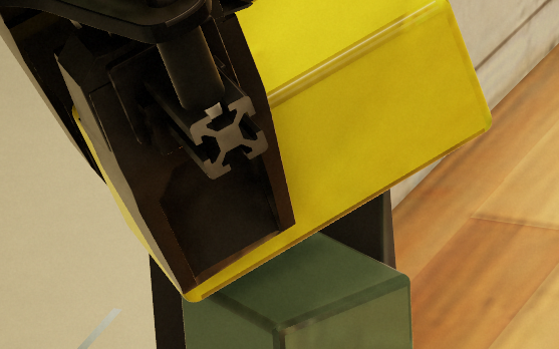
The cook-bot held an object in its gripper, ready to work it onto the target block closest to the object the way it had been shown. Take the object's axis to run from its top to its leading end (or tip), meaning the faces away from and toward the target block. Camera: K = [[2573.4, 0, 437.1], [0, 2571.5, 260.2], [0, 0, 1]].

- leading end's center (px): (311, 179)
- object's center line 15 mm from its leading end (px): (283, 113)
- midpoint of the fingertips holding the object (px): (190, 199)
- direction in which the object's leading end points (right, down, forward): [0.28, 0.72, 0.64]
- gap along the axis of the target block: 17 mm
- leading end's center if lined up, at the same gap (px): (288, 183)
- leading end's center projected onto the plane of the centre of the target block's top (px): (317, 270)
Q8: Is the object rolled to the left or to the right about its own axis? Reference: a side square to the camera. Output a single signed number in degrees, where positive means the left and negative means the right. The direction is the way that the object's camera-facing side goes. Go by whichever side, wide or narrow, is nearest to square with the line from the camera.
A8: -12
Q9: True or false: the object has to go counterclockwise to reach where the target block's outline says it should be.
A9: True.
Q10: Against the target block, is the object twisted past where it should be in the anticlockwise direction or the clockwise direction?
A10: clockwise
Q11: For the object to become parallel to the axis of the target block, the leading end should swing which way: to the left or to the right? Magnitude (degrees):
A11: 16 degrees left
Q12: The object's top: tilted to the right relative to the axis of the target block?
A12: no
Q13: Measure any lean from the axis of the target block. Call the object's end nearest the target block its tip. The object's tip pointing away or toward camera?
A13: away
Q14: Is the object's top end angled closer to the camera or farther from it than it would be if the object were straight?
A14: It's angled closer to the camera.
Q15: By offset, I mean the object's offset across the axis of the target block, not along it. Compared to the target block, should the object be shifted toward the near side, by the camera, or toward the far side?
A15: Toward the near side, 1 mm.
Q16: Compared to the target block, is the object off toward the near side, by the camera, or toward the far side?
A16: Toward the far side, 1 mm.
